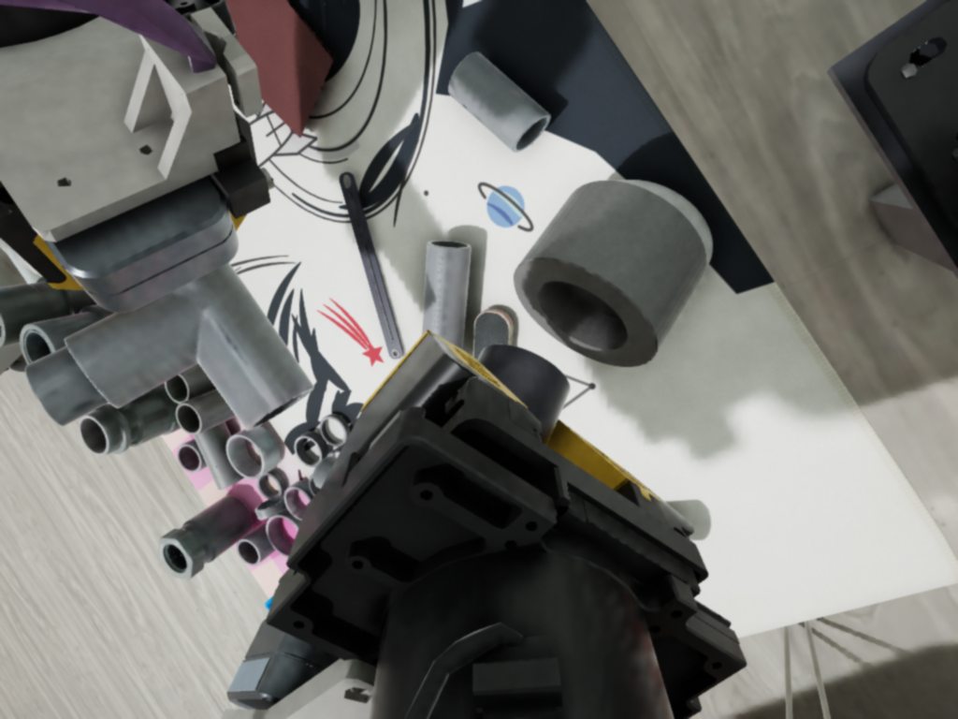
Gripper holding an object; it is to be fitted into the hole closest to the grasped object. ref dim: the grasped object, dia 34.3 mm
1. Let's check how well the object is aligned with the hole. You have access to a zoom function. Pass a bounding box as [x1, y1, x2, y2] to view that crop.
[430, 240, 690, 500]
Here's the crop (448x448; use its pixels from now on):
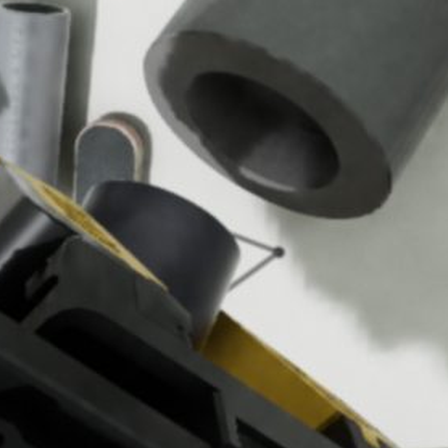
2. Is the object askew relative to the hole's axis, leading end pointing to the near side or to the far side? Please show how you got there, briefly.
Leading end at (163, 227)
10 mm back along its center line: (144, 268)
If it were straight, that would be at (137, 265)
The difference has a component of 1.2 px to the near side
At about 1.47 px/mm, that's 1.2 / 1.47 = 0.8 mm
Its back end leans asin(0.8 / 10) = 5° that way, so its leading end points to the far side
=> Far side
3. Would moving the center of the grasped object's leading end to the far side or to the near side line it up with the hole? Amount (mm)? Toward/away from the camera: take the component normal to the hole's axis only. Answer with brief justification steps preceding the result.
Leading end at (163, 227), hole at (259, 132)
Gap along the axis ≈ 31.1 mm
Pushed straight in, it lands at (239, 116)
Its miss has a component of 3.0 px to the near side
Scale that way ≈ 2.15 px/mm
Offset = 3.0 / 2.15 = 1.4 mm
=> 1.4 mm to the far side
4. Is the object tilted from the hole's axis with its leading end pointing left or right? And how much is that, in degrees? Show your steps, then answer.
Leading end at (163, 227)
10 mm back along its center line: (144, 268)
If it were straight, that would be at (137, 265)
The difference has a component of 7.0 px right
At about 4.93 px/mm, that's 7.0 / 4.93 = 1.4 mm
Its back end leans asin(1.4 / 10) = 8° that way, so its leading end points left
=> 8 deg left
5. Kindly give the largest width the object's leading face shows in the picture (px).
166
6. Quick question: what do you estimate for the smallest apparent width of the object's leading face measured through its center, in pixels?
69
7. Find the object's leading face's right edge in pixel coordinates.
(237, 264)
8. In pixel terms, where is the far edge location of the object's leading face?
(147, 255)
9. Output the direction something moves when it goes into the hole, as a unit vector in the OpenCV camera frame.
[0.56, -0.77, 0.31]
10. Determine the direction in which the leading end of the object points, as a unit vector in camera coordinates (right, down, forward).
[0.42, -0.81, 0.40]
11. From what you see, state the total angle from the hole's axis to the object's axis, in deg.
9
